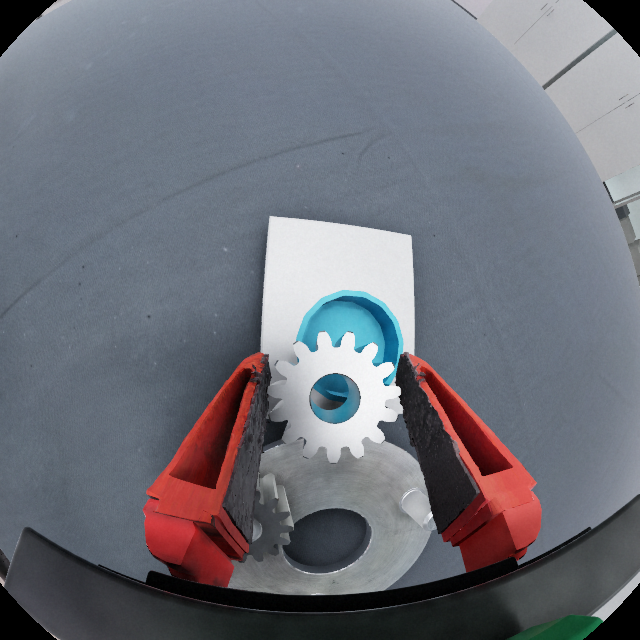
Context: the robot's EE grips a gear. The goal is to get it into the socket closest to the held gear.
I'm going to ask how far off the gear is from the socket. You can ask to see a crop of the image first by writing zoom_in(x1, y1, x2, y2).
zoom_in(170, 220, 470, 520)
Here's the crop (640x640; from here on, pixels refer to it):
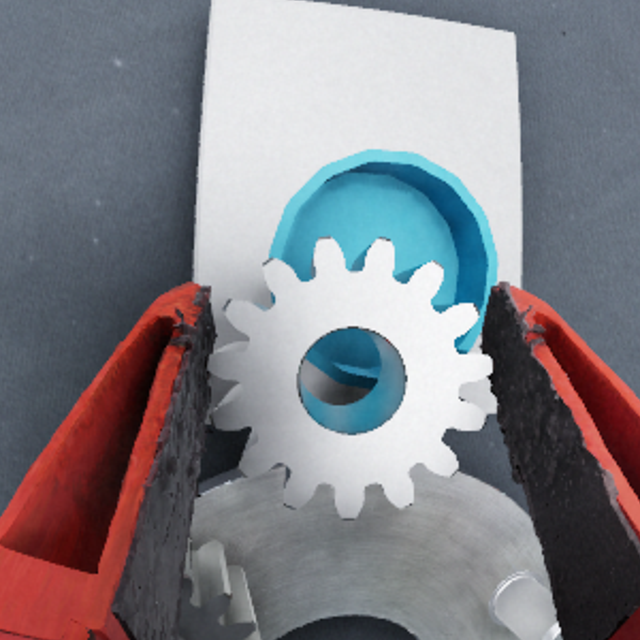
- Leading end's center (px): (340, 364)
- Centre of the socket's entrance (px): (390, 270)
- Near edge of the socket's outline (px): (284, 243)
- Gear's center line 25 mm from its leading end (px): (352, 381)
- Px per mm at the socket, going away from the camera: 4.6
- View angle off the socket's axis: 19°
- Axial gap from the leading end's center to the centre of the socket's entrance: 10.2 mm
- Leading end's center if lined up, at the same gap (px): (408, 269)

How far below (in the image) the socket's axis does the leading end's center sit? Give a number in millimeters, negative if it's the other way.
20.1

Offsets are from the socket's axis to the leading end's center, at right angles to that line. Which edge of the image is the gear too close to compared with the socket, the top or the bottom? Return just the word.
bottom

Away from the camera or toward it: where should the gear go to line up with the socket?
Away from it

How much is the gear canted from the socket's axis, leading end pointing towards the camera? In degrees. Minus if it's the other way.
-11

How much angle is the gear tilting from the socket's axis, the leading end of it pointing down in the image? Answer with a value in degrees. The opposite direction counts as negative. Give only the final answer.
1
